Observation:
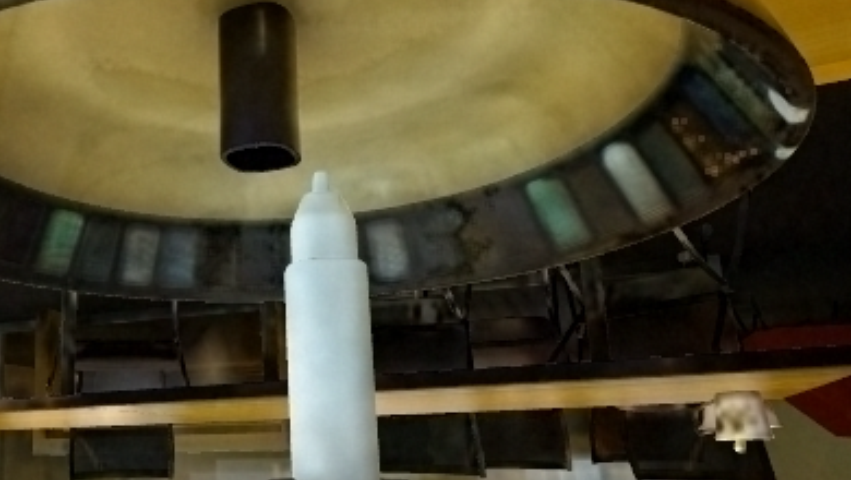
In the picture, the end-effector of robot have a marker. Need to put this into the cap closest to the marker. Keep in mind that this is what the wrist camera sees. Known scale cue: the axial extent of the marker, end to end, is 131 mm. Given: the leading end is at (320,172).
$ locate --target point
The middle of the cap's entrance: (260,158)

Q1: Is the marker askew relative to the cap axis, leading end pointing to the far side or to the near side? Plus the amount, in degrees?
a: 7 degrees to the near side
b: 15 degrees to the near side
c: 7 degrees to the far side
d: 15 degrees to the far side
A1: c
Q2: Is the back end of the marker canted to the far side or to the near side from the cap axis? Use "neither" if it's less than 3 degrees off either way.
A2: Near side
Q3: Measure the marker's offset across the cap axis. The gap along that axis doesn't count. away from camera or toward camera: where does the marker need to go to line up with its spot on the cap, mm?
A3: toward camera, 4.4 mm
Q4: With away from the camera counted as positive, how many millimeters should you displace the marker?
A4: -4.4 mm
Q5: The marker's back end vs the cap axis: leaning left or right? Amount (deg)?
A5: 0 degrees
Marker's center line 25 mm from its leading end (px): (325,271)
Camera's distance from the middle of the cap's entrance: 19.0 cm
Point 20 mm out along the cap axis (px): (263,241)
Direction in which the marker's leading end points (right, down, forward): [0.00, -0.94, 0.34]
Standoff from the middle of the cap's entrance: 2.5 mm
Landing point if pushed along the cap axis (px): (319,162)
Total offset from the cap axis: 14.4 mm
